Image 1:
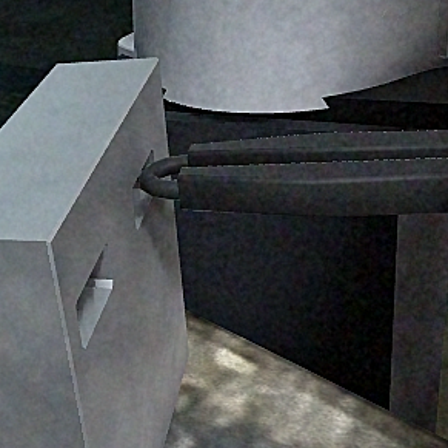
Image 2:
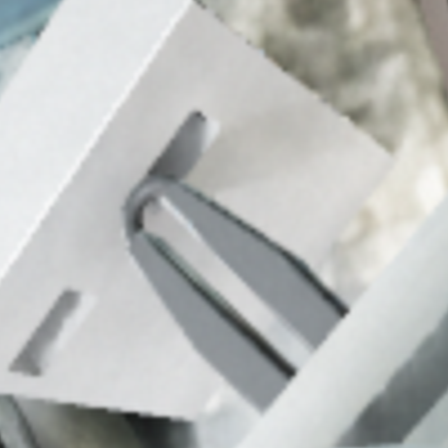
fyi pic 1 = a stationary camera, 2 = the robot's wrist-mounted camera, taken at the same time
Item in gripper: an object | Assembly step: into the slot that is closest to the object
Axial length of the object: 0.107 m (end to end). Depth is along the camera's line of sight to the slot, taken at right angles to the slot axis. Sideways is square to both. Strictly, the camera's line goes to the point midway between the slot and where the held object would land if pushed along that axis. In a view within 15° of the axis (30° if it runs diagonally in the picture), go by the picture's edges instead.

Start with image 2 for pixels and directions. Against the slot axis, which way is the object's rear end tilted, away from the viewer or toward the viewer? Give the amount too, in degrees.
1° toward
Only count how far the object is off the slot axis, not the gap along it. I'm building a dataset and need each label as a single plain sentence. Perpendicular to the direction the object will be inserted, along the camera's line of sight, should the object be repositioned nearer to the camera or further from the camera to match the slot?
It should be repositioned further from the camera.
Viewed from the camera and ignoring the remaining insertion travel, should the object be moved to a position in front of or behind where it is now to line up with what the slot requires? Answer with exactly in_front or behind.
behind
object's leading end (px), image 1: x=138, y=177
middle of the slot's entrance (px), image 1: x=145, y=188
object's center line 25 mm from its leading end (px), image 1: x=262, y=174
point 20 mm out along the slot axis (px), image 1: x=237, y=188
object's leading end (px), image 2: x=132, y=190
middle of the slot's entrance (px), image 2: x=174, y=164
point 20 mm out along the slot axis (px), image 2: x=240, y=224
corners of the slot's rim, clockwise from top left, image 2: x=192, y=107, x=223, y=126, x=158, y=216, x=125, y=202
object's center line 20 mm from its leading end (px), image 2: x=196, y=253
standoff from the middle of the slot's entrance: 1.1 mm
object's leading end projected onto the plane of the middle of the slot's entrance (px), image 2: x=129, y=187
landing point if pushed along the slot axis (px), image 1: x=133, y=177
